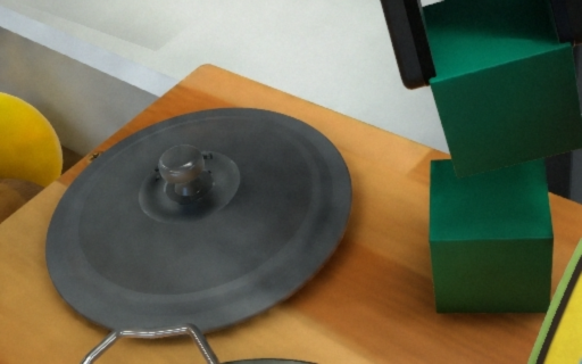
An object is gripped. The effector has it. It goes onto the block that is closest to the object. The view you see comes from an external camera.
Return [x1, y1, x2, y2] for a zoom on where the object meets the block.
[232, 0, 582, 350]
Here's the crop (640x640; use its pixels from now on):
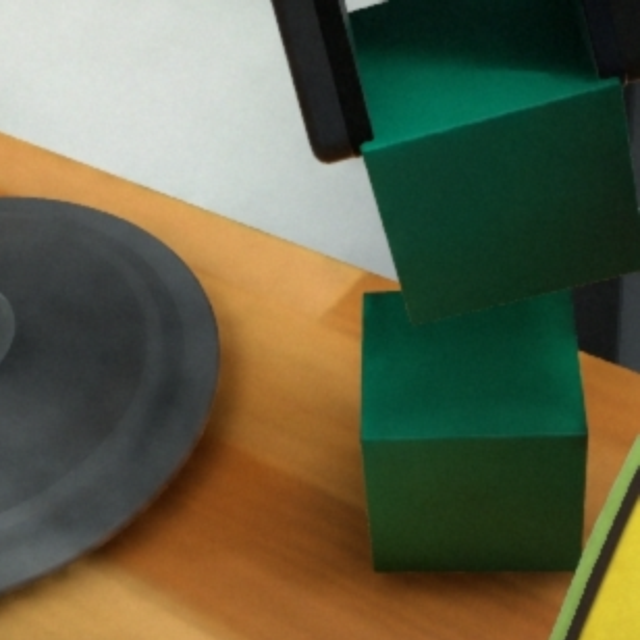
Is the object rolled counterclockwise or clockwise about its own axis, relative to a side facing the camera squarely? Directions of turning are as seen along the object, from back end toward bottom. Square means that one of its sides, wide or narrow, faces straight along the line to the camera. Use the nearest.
Counterclockwise
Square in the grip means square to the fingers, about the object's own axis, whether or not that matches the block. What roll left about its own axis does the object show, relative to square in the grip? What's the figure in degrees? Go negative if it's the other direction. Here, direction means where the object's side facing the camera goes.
0
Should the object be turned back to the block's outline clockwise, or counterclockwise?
clockwise
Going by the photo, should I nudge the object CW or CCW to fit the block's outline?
Nudge it 7° CW.
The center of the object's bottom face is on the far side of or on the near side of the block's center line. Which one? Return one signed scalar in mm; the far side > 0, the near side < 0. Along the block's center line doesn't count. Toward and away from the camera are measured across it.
7
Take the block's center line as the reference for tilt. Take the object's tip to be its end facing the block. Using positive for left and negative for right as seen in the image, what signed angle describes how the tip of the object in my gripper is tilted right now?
-9°
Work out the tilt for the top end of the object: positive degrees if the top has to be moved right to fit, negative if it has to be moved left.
+9°
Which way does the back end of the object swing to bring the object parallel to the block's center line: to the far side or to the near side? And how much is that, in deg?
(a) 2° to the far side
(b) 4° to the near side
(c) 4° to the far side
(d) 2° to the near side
a
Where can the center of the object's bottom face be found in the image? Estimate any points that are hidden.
(505, 225)
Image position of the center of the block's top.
(468, 358)
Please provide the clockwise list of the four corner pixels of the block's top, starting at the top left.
(361, 290), (570, 281), (590, 435), (359, 441)
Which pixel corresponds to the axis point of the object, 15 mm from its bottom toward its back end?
(487, 138)
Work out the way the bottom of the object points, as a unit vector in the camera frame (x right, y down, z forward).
[0.33, 0.68, 0.66]
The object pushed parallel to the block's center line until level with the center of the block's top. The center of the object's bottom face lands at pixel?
(505, 324)
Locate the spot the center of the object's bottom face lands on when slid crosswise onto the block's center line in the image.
(466, 259)
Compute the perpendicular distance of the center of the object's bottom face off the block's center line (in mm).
8
